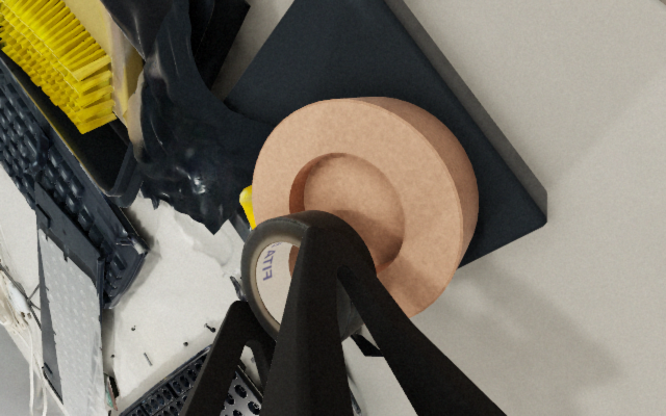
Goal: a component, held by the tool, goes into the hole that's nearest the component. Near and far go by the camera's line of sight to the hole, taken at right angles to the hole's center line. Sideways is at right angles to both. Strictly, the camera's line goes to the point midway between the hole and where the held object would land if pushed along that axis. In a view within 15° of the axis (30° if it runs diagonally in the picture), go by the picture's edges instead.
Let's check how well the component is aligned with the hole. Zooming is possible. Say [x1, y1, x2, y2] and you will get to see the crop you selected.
[70, 16, 470, 416]
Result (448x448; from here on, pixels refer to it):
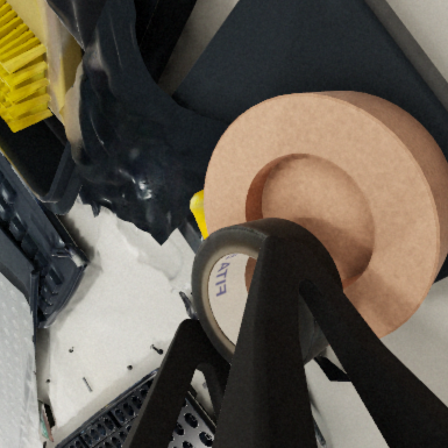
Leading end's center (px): [278, 291]
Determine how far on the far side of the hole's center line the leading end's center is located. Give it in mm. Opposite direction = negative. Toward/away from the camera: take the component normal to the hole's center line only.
+16.2
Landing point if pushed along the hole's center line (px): [293, 278]
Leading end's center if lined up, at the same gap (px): [287, 239]
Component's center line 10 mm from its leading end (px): [260, 301]
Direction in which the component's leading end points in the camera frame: [0.57, -0.17, 0.81]
